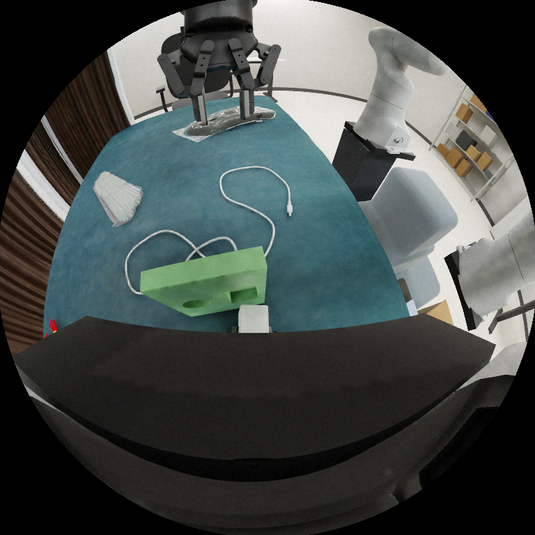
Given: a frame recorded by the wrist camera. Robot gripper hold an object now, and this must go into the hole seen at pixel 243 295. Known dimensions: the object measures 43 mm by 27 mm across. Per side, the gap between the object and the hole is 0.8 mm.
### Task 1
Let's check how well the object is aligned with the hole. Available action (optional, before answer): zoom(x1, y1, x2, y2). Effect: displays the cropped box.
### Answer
zoom(180, 260, 280, 360)
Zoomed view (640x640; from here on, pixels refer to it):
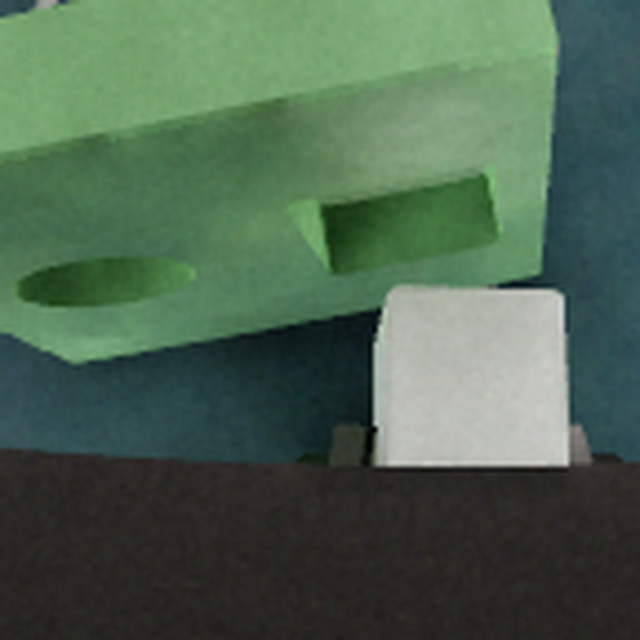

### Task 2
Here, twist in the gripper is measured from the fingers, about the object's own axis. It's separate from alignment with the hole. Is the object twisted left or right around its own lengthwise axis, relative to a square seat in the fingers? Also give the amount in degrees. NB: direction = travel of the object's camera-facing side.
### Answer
5° right

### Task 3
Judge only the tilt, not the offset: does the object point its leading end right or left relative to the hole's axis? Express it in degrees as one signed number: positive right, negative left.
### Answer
11

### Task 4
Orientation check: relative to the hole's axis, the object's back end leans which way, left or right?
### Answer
left

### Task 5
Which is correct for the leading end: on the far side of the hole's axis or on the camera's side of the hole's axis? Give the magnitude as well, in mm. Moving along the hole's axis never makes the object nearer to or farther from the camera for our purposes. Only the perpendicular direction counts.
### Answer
Hard to tell from this view: somewhere between 16 mm to the far side and 27 mm to the far side. I'd look again from closer, or from another side.

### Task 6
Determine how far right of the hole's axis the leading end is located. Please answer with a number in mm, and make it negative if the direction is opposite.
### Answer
6

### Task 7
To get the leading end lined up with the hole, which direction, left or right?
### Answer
left

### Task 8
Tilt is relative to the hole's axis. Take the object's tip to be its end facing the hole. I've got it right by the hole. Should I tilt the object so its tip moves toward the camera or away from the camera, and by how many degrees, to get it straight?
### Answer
Tip toward the camera, 2°

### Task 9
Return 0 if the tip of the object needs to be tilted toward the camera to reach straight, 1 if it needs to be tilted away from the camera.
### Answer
0

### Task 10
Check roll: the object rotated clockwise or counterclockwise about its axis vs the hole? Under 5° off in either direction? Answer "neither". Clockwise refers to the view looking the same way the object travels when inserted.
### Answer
clockwise

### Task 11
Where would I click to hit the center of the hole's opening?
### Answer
(404, 226)

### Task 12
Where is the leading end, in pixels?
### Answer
(461, 314)

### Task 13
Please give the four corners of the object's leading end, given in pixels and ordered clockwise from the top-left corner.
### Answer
(387, 282), (565, 286), (519, 339), (374, 336)

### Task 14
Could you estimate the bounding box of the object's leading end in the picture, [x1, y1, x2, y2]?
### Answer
[374, 282, 565, 339]

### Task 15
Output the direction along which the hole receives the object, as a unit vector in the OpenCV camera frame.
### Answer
[-0.22, -0.90, 0.38]

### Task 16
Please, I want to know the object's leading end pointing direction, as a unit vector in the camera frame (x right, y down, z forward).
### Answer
[-0.03, -0.91, 0.42]

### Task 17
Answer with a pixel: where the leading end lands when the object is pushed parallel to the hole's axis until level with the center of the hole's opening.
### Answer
(448, 256)

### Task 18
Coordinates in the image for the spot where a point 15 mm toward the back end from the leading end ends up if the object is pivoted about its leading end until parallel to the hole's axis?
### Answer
(480, 401)
